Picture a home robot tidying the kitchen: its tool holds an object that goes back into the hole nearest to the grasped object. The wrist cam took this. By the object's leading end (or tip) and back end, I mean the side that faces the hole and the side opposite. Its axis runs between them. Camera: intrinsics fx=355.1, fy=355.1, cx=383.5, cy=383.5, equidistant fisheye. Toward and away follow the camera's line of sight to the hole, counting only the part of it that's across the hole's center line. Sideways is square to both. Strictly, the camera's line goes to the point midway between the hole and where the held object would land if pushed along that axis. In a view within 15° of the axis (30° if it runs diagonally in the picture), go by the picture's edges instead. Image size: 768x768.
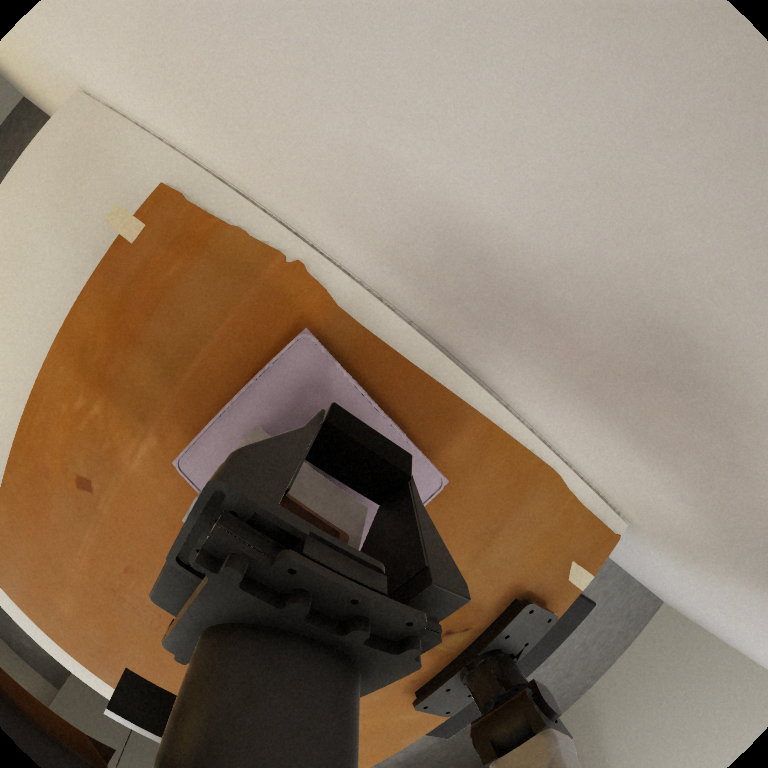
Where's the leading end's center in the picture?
(343, 470)
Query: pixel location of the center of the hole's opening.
(294, 520)
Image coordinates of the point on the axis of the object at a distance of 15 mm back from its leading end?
(359, 453)
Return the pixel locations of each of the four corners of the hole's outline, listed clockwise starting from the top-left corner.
(260, 476), (340, 533), (331, 563), (242, 503)
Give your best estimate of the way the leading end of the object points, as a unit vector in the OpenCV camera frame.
[-0.61, 0.68, 0.40]
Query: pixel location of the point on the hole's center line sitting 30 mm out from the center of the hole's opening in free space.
(326, 489)
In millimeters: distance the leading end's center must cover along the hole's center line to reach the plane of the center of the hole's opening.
27 mm
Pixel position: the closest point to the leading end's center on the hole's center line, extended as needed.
(323, 492)
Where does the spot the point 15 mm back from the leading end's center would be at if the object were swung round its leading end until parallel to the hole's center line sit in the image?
(360, 452)
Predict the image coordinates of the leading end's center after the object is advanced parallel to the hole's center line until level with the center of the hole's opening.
(315, 497)
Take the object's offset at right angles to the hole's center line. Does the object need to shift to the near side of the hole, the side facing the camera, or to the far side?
near
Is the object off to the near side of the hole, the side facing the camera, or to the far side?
far
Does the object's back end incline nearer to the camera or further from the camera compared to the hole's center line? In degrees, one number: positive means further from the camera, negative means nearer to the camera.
-3
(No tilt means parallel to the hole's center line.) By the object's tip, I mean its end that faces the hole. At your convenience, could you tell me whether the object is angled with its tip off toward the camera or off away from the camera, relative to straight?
Away
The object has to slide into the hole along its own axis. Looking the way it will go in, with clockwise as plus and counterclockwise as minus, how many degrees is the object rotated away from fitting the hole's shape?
-4°
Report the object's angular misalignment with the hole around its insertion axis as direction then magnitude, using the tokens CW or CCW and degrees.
CCW 4
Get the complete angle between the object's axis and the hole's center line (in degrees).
3
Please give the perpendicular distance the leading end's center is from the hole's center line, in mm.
24
